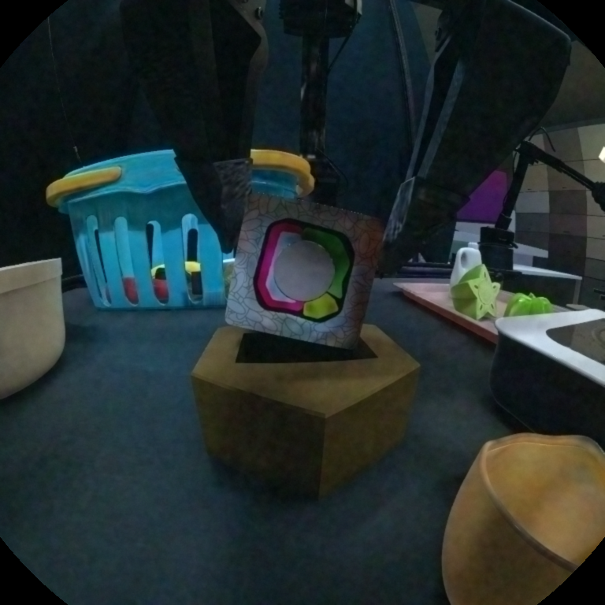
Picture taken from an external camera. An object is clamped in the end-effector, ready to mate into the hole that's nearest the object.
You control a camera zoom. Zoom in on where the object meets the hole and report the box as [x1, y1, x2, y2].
[140, 140, 460, 460]
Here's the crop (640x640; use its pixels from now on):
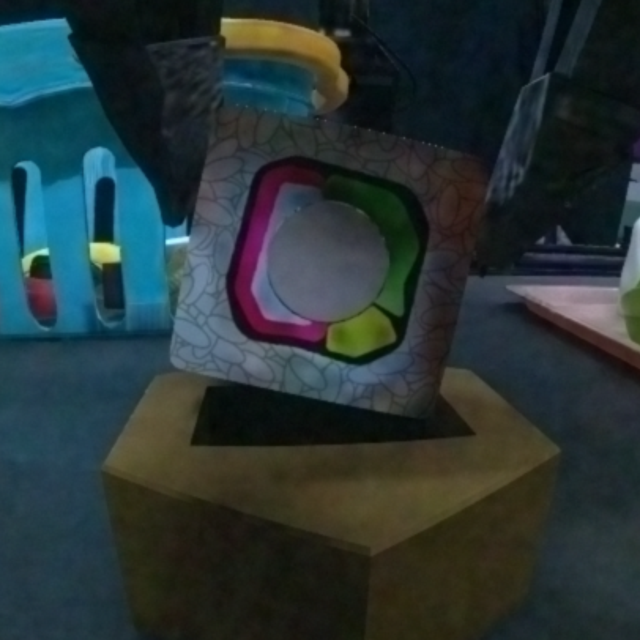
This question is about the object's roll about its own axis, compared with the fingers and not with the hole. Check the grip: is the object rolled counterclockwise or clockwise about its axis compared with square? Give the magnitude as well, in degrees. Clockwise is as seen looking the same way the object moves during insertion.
Counterclockwise, 8 degrees
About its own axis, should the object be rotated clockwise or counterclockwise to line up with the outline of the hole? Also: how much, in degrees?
Counterclockwise, 7 degrees
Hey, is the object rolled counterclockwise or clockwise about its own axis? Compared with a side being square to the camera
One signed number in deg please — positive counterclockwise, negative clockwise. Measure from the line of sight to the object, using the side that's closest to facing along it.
0
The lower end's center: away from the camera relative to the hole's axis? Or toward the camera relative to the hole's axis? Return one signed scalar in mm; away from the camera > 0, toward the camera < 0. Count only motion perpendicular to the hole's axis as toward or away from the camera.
3
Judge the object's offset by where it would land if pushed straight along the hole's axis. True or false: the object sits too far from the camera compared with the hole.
True
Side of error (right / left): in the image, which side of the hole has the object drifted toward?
Left
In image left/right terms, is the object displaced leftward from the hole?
Yes
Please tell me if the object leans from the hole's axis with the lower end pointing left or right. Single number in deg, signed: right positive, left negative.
-11
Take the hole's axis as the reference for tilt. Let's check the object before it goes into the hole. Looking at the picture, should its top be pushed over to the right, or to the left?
Left
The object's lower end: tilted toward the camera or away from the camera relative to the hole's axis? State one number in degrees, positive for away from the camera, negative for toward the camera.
-4
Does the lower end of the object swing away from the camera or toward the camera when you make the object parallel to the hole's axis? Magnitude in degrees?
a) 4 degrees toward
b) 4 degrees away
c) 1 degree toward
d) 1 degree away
b
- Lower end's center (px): (302, 376)
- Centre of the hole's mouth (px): (328, 410)
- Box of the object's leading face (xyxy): [167, 339, 431, 421]
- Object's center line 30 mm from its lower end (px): (344, 182)
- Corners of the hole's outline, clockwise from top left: (207, 385), (429, 380), (478, 436), (189, 446)
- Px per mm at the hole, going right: 6.7
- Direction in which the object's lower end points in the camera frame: [-0.21, 0.97, 0.15]
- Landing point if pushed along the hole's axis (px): (302, 401)
